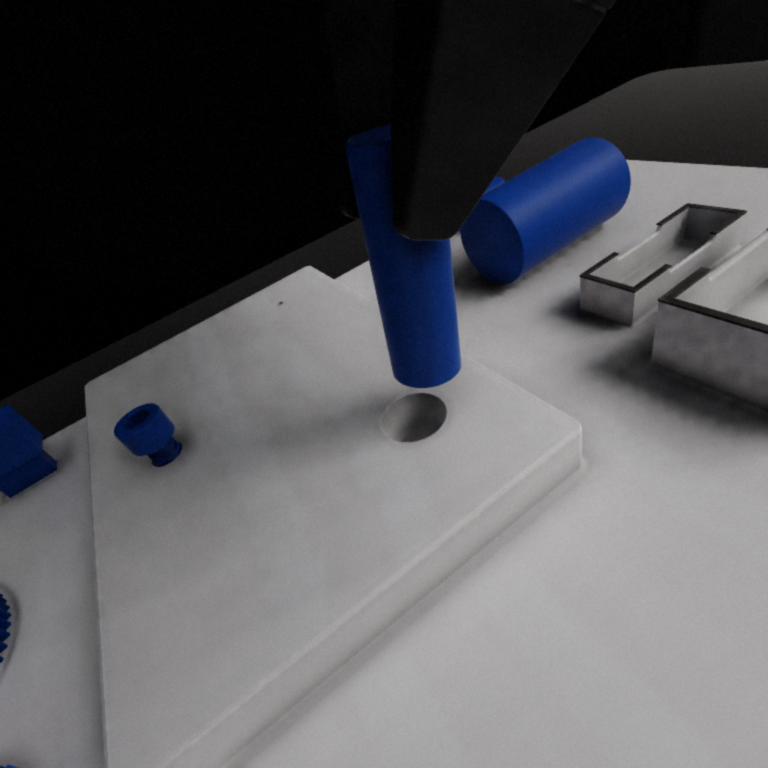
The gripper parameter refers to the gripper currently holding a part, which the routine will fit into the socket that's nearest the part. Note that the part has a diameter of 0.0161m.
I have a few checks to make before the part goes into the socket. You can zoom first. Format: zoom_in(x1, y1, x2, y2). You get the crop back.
zoom_in(250, 150, 610, 510)
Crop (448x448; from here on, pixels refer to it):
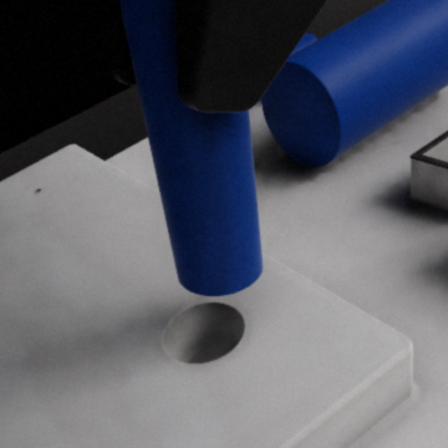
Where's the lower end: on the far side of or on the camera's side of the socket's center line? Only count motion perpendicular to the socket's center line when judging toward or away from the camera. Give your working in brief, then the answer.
Lower end at (220, 271), socket at (202, 331)
Gap along the axis ≈ 12.5 mm
Pushed straight in, it lands at (233, 317)
Its miss has a component of 4.0 px away from the camera
Scale that way ≈ 3.4 px/mm
Offset = 4.0 / 3.4 = 1.2 mm
Final answer: Far side
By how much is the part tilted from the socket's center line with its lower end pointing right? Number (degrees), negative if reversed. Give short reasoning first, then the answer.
Lower end at (220, 271)
30 mm back along its center line: (196, 117)
If it were straight, that would be at (178, 124)
The difference has a component of 19.6 px right
At about 6.47 px/mm, that's 19.6 / 6.47 = 3.0 mm
Its tail end leans asin(3.0 / 30) = 6° that way, so its lower end points left
Final answer: -6
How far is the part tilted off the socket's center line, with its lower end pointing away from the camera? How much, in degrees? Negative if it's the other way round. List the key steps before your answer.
If it were straight, the part would be seen about 52° from end-on
It's seen about 54° from end-on
Its tail end leans 54 - 52 = 2° away from the camera, so its lower end points towards the camera
Final answer: -2
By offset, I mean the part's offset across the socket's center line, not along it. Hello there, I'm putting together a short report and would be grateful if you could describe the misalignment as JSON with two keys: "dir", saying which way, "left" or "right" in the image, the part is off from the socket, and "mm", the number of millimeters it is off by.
{"dir": "right", "mm": 6.7}
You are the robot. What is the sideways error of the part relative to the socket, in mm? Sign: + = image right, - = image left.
+6.7 mm
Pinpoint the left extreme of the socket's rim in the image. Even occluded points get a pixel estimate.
(162, 343)
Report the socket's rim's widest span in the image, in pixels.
83 px
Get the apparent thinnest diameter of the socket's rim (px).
57 px
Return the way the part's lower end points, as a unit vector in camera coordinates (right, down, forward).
[0.18, 0.77, 0.61]
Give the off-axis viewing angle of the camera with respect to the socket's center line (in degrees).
47°
